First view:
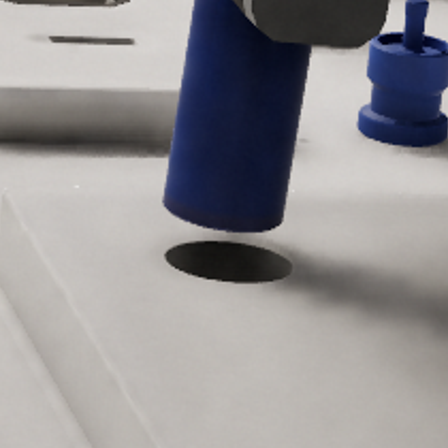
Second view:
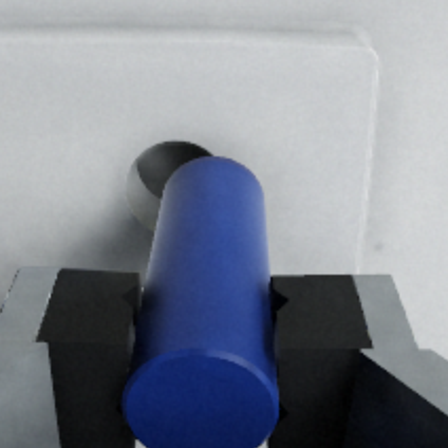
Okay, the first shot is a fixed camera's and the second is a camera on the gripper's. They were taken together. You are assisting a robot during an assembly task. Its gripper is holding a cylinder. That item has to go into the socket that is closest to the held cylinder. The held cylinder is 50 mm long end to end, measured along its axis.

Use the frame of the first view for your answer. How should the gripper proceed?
Swing the cylinder's tail end 3° left, pivoting on its leading end. Shift the cylinder 2 mm right and 6 mm towards the camera. Then guide it straight in.
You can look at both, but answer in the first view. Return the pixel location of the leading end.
(222, 214)
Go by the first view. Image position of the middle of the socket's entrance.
(229, 261)
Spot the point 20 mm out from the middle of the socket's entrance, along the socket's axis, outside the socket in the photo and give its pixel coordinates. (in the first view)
(244, 116)
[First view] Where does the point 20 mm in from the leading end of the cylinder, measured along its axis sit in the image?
(245, 70)
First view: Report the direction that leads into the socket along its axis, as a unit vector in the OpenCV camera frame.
[-0.11, 0.94, 0.32]
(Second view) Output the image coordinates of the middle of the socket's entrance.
(176, 190)
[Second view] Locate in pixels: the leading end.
(213, 202)
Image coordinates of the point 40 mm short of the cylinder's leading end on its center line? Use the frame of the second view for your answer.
(203, 356)
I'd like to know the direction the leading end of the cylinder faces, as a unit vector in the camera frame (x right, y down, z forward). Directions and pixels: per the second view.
[0.06, -0.42, 0.90]
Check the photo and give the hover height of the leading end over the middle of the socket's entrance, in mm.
4 mm
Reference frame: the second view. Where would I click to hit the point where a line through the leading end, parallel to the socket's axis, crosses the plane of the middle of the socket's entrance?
(214, 191)
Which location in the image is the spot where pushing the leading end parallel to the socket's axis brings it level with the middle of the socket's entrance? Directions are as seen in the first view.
(218, 246)
